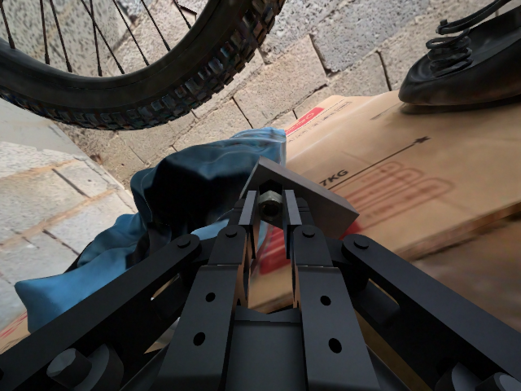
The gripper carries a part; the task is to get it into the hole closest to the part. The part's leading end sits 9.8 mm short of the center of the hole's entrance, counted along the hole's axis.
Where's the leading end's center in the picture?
[270, 201]

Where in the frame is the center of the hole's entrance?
[270, 192]

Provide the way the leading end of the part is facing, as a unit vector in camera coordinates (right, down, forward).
[0.05, -0.48, 0.87]

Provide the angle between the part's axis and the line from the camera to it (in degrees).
30.6°

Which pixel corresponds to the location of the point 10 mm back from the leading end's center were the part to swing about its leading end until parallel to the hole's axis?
[270, 208]

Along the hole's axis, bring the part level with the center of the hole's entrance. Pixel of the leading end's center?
[270, 194]

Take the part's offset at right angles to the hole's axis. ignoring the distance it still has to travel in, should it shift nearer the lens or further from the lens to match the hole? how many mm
nearer the lens, 1.9 mm

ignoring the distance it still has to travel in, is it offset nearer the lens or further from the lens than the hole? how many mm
further from the lens, 1.9 mm
